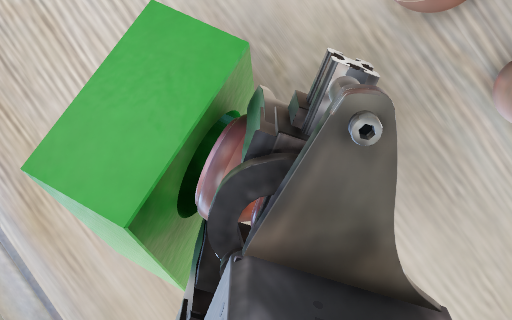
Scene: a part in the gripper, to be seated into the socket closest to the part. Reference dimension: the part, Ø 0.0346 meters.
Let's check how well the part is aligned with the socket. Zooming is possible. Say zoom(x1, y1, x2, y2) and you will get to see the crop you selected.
zoom(80, 70, 300, 290)
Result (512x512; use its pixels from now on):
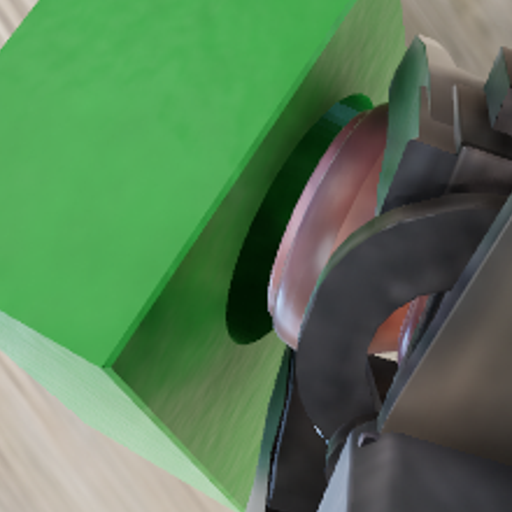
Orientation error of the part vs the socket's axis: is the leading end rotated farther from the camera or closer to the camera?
closer
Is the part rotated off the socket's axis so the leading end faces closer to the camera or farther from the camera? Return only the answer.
closer
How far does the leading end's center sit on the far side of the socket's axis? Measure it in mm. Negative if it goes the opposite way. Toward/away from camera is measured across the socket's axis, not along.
-5.1
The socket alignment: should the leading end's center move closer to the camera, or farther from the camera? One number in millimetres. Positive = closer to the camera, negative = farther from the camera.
-5.1
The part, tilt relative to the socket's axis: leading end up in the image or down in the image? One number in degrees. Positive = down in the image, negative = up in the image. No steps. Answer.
2
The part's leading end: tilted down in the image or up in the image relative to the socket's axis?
down
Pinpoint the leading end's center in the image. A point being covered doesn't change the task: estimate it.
(321, 213)
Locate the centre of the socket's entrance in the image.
(305, 220)
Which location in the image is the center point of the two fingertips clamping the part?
(418, 241)
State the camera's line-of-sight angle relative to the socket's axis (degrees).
72°
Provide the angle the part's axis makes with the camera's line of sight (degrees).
77°
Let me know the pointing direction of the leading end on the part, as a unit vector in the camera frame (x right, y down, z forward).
[-0.89, -0.42, 0.16]
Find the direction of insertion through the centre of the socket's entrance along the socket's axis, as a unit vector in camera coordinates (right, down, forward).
[-0.87, -0.44, 0.24]
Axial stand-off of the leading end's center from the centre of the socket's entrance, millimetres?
3.2 mm
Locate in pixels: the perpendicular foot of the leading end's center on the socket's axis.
(325, 231)
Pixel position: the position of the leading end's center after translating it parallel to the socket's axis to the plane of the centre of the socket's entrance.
(301, 202)
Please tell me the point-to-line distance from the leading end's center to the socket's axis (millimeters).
5.5 mm
